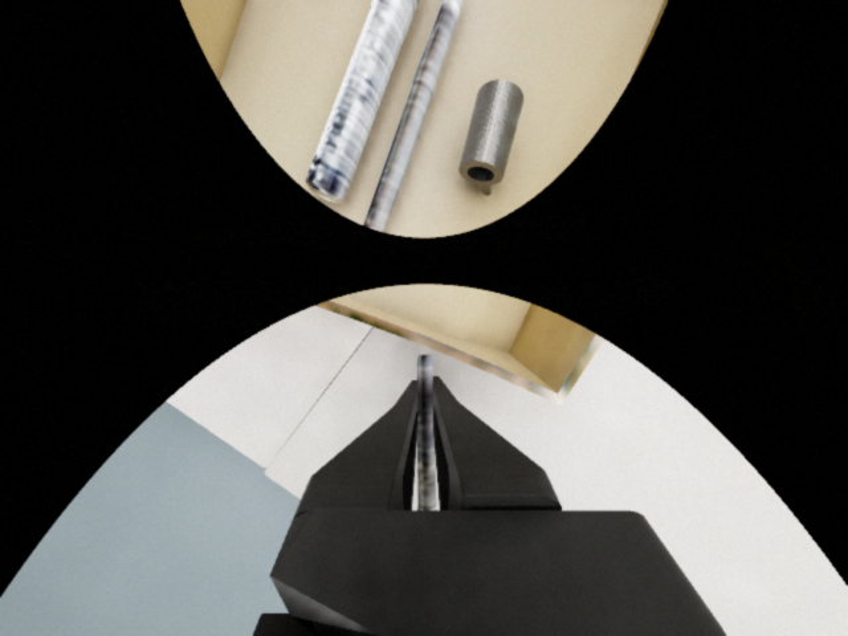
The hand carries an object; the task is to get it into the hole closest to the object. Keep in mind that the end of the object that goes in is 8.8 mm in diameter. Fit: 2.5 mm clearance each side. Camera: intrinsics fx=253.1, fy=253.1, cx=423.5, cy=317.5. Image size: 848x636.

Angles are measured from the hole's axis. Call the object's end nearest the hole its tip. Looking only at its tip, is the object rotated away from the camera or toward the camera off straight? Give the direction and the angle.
Away from the camera, 3°
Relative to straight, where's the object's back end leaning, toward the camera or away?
It's leaning toward the camera.
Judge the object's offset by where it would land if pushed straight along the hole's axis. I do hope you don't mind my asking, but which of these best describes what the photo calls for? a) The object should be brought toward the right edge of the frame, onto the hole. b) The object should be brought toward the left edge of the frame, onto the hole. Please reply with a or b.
a
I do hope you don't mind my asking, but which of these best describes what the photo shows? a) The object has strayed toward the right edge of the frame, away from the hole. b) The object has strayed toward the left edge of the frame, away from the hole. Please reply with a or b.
b
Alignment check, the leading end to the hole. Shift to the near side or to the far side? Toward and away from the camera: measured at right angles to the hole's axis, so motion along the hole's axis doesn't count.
far side
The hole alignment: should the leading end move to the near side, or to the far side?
far side
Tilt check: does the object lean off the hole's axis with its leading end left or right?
left
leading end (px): (424, 354)
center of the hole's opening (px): (480, 174)
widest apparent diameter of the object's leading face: 15 px
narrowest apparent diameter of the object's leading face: 2 px
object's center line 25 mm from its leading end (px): (425, 402)
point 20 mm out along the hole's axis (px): (470, 213)
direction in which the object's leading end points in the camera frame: [-0.02, -1.00, -0.02]
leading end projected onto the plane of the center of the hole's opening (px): (473, 164)
